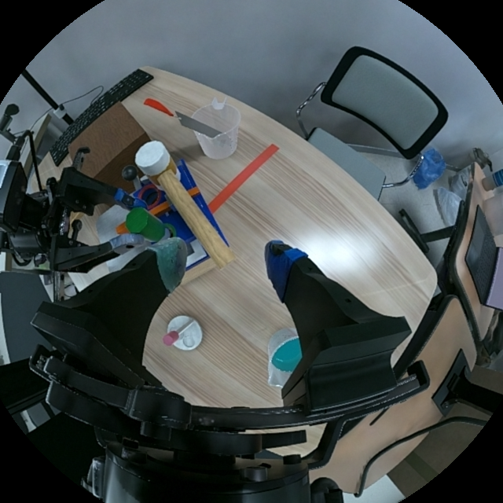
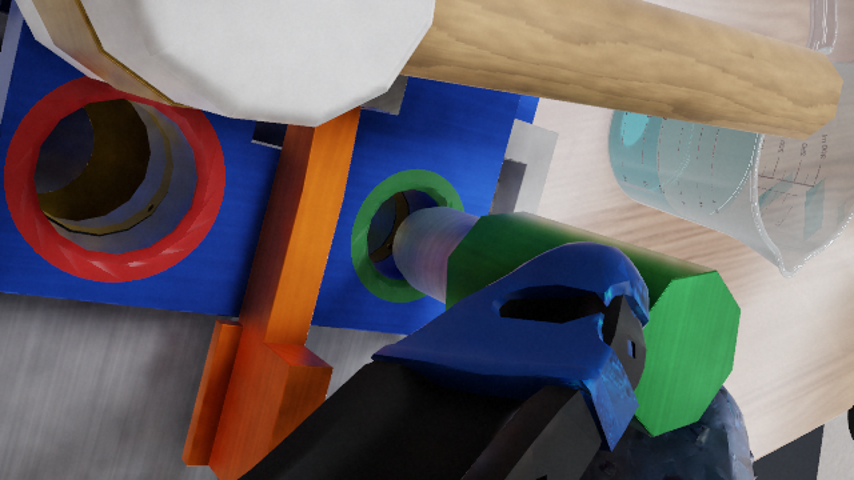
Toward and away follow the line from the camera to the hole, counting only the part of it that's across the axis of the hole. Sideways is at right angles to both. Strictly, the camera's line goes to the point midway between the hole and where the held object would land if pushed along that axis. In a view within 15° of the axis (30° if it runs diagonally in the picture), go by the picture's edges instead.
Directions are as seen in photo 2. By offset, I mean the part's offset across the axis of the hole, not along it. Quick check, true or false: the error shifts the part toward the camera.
False
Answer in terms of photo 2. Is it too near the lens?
No
